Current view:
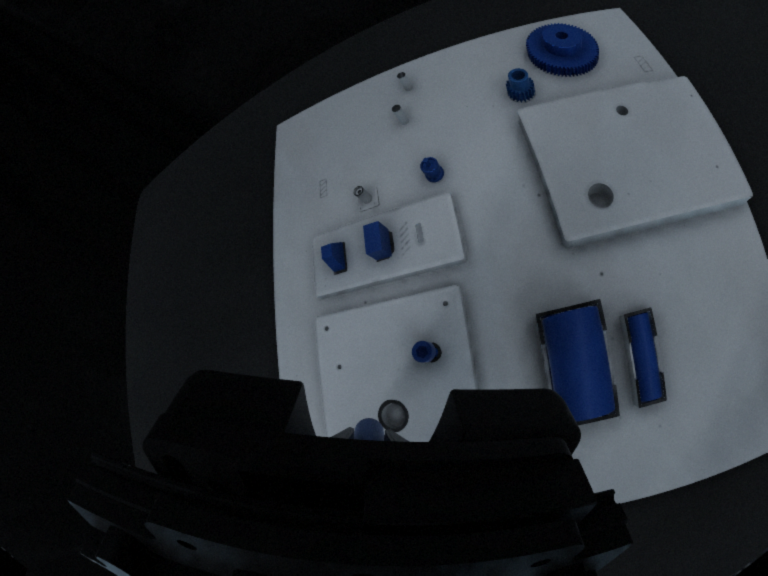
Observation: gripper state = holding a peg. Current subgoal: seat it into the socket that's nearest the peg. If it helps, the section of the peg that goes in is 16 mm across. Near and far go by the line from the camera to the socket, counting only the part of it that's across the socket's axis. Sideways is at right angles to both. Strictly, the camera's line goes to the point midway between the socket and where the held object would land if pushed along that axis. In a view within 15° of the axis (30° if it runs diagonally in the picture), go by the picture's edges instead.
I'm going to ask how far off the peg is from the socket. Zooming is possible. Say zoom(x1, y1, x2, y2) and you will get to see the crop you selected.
zoom(330, 360, 450, 480)
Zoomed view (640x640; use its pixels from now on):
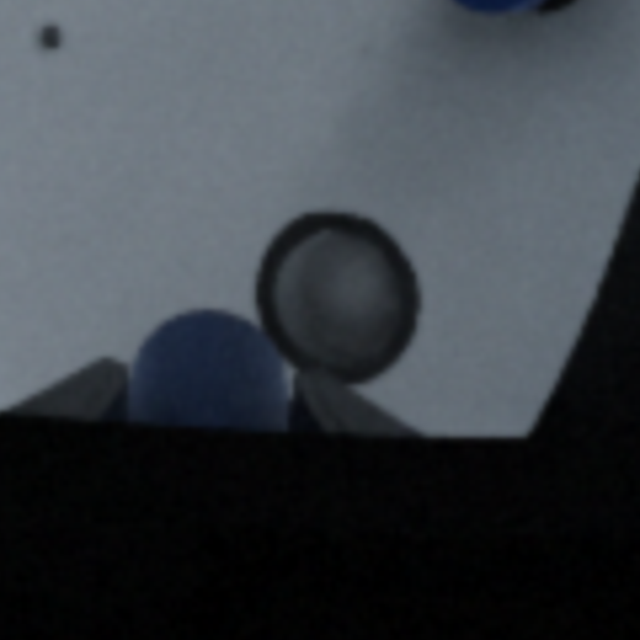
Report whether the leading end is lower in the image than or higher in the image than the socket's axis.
lower
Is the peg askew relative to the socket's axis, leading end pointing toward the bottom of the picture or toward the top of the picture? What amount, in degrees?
up, 16 deg
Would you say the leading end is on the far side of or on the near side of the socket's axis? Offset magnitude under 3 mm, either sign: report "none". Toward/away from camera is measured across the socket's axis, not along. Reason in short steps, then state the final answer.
Leading end at (208, 381), socket at (336, 299)
Gap along the axis ≈ 39.3 mm
Pushed straight in, it lands at (359, 324)
Its miss has a component of 12.3 px to the near side
Scale that way ≈ 7.4 px/mm
Offset = 12.3 / 7.4 = 1.7 mm
Final answer: none
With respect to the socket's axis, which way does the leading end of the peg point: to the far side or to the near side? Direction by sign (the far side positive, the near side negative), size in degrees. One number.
24
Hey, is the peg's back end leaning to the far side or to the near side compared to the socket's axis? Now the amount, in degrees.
near side, 24 deg
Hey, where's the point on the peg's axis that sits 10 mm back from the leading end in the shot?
(208, 410)
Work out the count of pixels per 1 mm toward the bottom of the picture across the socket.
8.0
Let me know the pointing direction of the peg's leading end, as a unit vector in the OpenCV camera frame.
[-0.04, 0.11, 0.99]
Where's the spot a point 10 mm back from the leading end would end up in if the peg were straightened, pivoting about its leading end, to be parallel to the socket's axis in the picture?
(161, 398)
